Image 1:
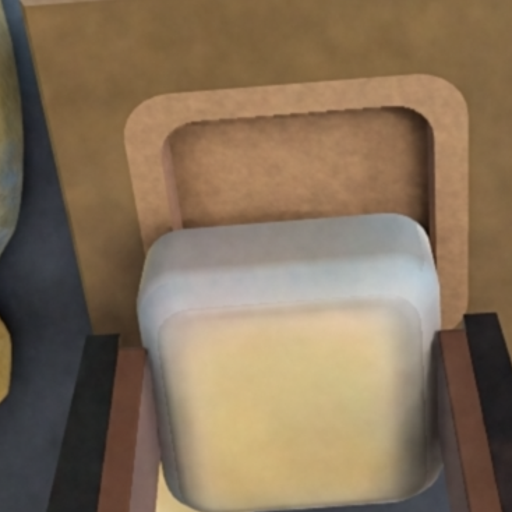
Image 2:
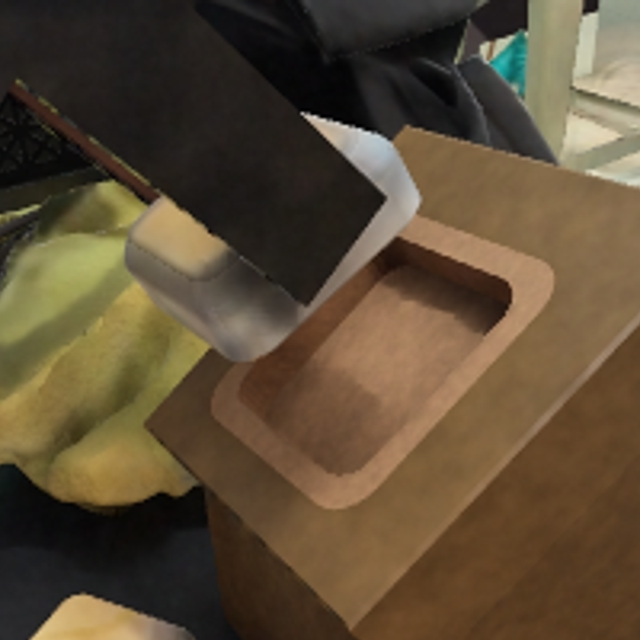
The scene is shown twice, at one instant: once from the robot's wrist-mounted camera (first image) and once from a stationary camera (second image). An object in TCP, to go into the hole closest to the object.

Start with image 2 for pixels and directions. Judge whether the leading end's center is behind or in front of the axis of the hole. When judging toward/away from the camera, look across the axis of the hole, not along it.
Behind

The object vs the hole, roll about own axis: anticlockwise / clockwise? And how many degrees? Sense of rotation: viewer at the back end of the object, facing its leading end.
0°

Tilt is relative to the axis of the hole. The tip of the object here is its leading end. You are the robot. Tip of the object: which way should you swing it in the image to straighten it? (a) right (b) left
a

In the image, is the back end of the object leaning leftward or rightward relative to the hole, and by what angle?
Rightward, 7°

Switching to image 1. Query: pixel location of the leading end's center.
(294, 335)

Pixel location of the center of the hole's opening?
(304, 225)

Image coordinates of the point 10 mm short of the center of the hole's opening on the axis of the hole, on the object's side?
(305, 272)

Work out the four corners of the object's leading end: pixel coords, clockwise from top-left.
(140, 226), (427, 205), (435, 435), (175, 453)

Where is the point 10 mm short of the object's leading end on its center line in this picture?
(295, 390)

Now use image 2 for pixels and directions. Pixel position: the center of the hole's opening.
(362, 347)

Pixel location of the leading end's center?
(279, 256)

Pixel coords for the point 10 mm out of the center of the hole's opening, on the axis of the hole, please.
(328, 309)

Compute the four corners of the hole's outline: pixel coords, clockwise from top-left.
(377, 226), (529, 289), (345, 488), (227, 394)

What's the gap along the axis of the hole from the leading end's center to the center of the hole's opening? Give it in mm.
21.8 mm

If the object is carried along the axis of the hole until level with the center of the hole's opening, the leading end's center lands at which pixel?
(357, 343)

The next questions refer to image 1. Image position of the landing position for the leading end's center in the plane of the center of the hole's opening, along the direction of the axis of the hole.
(292, 225)
